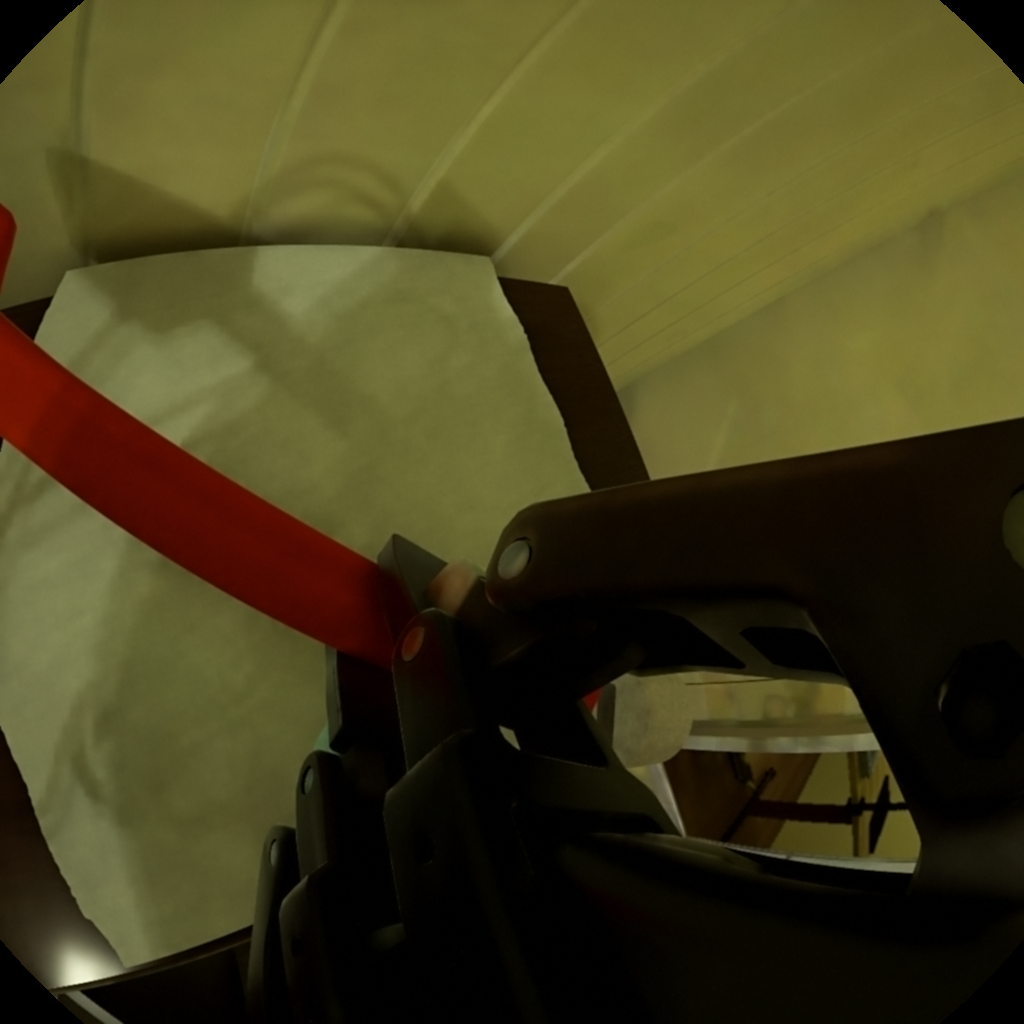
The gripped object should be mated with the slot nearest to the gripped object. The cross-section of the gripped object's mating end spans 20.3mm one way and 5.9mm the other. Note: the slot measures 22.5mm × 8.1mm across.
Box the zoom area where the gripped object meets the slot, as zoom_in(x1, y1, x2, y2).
zoom_in(540, 630, 700, 790)
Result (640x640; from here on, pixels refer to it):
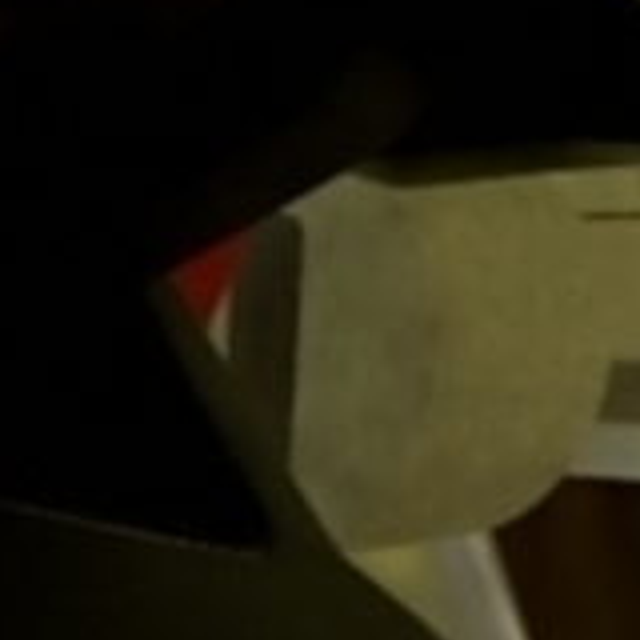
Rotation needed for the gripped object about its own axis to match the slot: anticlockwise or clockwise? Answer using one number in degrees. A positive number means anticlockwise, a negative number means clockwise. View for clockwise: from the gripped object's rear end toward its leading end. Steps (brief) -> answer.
Across its leading end, its midline runs from [150, 412] to [241, 193]
Matched to the slot, that would run from [171, 418] to [219, 189]
So it's rolled about 14° clockwise
Answer: 14
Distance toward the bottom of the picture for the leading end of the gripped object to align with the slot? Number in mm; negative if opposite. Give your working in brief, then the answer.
Leading end at [196, 303], slot at [261, 344]
Gap along the axis ≈ 13.8 mm
Pushed straight in, it lands at [317, 303]
Its miss has a component of 40.7 px toward the top of the picture
Scale that way ≈ 11.91 px/mm
Offset = 40.7 / 11.91 = 3.4 mm
Answer: 3.4
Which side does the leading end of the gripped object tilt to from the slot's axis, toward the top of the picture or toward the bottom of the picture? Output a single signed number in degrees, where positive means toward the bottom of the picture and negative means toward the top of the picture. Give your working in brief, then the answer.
Leading end at [196, 303]
10 mm back along its center line: [113, 274]
If it were straight, that would be at [98, 301]
The difference has a component of 27.6 px toward the top of the picture
At about 13.53 px/mm, that's 27.6 / 13.53 = 2.0 mm
Its rear end leans asin(2.0 / 10) = 12° that way, so its leading end points toward the bottom of the picture
Answer: 12
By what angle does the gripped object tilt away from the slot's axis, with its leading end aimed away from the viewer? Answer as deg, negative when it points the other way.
7
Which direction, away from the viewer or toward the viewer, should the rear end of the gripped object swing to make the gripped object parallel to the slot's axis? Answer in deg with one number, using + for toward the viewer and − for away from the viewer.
-7
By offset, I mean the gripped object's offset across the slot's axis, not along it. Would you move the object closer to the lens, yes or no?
No
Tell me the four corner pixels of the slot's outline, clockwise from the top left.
[234, 212], [305, 213], [289, 480], [218, 470]
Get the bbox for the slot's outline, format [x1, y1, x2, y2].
[218, 212, 305, 480]
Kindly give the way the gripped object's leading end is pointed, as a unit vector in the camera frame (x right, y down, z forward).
[0.71, 0.49, 0.51]
